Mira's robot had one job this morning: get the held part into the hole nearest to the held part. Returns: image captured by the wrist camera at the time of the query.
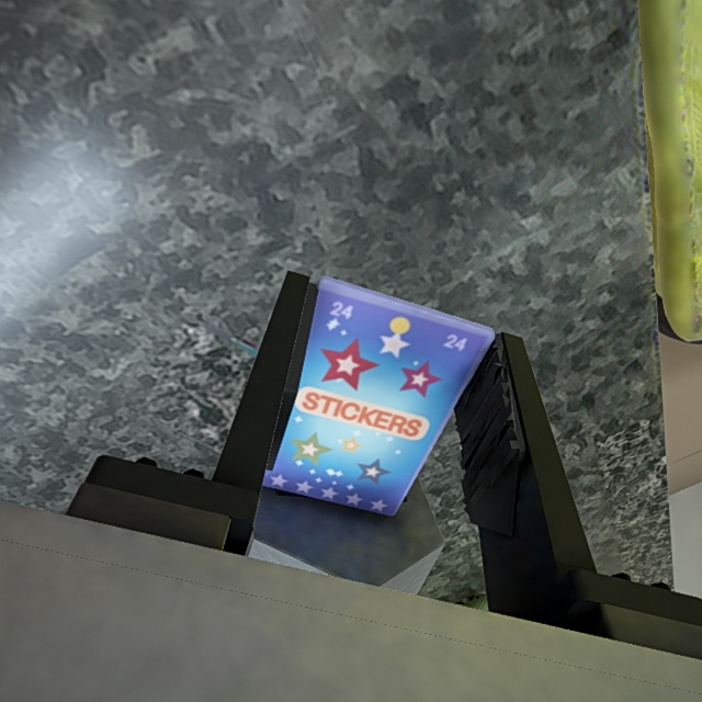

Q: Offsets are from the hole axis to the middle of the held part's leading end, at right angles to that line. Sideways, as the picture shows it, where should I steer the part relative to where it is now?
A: Further right
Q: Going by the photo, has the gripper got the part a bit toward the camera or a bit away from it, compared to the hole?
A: A bit toward the camera, 6.9 mm.
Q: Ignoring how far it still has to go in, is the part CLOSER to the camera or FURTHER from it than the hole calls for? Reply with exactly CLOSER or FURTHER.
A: CLOSER
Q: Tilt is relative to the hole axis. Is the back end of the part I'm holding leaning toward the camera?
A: Yes.
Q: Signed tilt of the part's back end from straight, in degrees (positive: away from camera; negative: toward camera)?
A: -5°
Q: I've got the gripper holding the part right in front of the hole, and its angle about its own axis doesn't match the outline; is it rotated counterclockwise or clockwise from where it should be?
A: It's rotated 15° clockwise from where it should be.
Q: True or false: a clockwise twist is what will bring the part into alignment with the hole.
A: False
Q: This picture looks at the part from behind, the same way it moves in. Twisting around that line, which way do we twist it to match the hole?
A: Counterclockwise.
